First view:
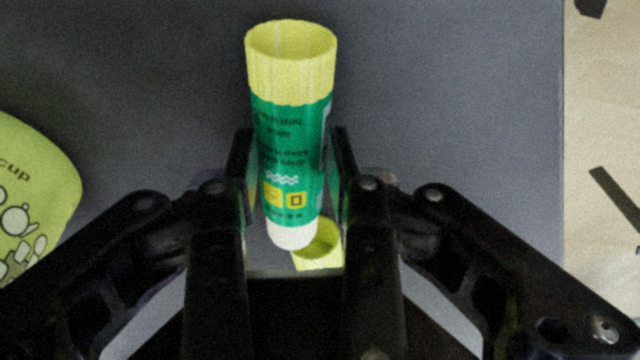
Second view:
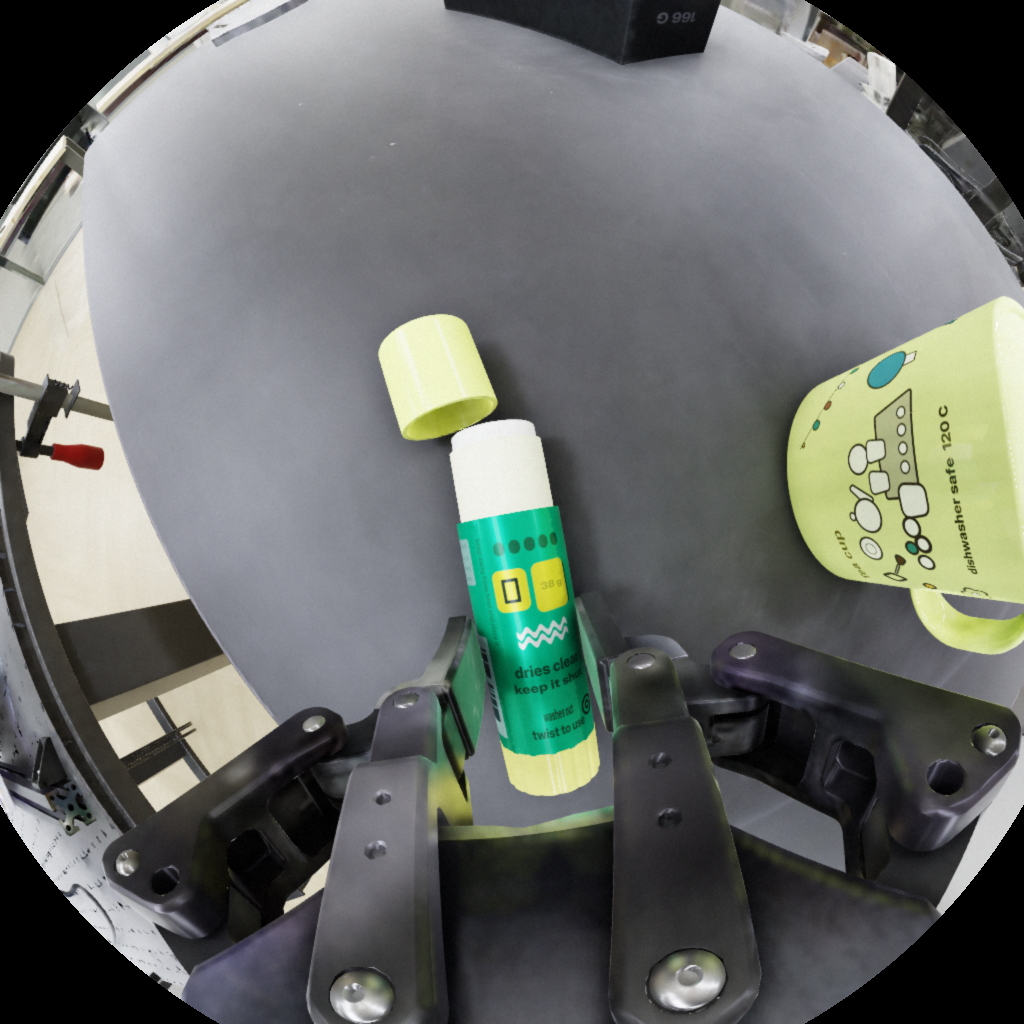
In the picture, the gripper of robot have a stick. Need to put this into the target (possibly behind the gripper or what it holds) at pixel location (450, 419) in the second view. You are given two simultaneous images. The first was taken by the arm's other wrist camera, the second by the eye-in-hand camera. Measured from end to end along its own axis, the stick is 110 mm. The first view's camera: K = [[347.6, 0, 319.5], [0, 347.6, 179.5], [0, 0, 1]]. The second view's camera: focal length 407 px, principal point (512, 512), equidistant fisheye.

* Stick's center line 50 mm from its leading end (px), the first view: (291, 167)
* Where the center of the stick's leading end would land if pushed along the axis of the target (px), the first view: (294, 240)
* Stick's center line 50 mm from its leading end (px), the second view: (522, 599)
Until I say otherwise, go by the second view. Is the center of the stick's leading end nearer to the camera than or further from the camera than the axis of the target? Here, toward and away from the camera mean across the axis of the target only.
Nearer
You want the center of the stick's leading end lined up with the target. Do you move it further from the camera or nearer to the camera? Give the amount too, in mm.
Further, 1.8 mm
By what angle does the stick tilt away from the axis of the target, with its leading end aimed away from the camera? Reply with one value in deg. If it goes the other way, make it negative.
0
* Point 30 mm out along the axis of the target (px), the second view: (483, 512)
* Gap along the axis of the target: 8.6 mm
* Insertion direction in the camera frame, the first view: [0.12, 0.68, 0.73]
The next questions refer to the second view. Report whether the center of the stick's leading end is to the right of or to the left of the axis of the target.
Right
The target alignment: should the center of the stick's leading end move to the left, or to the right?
Left
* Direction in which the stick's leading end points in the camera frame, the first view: [-0.06, 0.68, 0.73]
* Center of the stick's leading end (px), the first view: (292, 231)
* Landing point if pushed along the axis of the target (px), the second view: (482, 405)
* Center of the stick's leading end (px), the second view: (492, 431)
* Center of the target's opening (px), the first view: (313, 236)
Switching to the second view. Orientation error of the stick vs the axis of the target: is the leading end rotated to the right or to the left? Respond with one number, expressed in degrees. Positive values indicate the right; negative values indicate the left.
10
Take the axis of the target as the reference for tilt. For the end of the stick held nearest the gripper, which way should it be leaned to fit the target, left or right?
right
